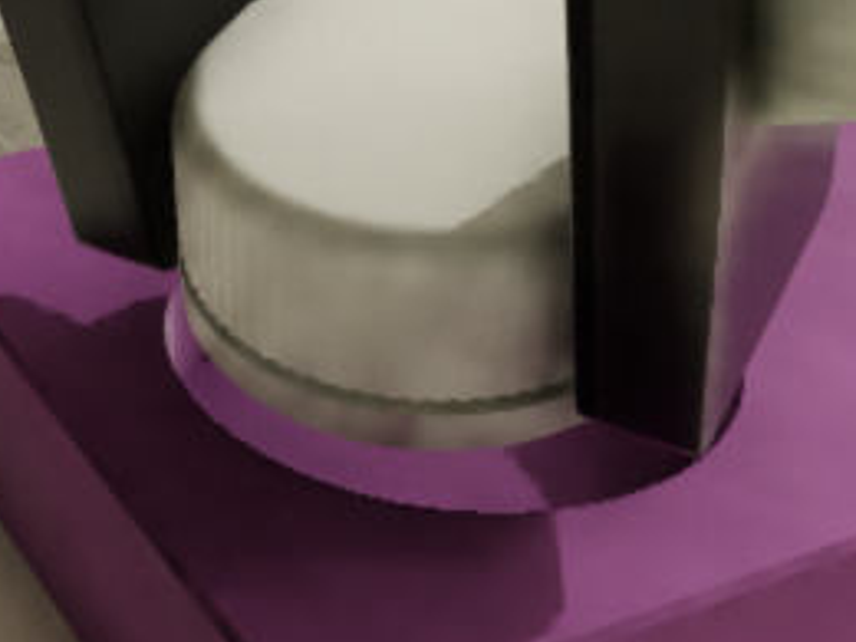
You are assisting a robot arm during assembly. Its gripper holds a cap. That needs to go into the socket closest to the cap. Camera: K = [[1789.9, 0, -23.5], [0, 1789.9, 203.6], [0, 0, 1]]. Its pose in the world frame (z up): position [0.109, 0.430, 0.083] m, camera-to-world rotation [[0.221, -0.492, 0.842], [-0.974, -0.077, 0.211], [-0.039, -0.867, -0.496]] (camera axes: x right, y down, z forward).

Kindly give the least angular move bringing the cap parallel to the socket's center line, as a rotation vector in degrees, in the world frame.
[3, 10, 0]
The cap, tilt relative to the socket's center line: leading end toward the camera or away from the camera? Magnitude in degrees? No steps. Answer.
Away, 10°
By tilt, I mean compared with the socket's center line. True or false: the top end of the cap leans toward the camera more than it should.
True
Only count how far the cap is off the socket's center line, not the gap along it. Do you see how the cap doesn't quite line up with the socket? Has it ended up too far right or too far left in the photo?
It's ended up too far left.
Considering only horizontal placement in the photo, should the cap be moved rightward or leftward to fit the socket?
It should be moved rightward.
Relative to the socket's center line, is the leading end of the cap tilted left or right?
Right
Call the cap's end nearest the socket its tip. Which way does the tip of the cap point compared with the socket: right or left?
Right
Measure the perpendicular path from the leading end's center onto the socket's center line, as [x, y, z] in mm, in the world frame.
[2.2, -1.7, 0.0]
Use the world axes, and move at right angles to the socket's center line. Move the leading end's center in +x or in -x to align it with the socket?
+x
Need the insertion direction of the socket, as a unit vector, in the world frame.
[0.00, 0.00, -1.00]
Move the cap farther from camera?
Yes
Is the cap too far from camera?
No
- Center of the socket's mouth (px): [444, 332]
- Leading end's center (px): [424, 273]
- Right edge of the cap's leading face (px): [683, 292]
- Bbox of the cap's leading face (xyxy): [183, 127, 682, 452]
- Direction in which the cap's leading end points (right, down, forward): [0.13, 0.77, 0.62]
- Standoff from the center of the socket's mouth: 5.7 mm
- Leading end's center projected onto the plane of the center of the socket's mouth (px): [417, 348]
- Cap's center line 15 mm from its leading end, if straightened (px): [446, 56]
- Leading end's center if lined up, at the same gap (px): [452, 258]
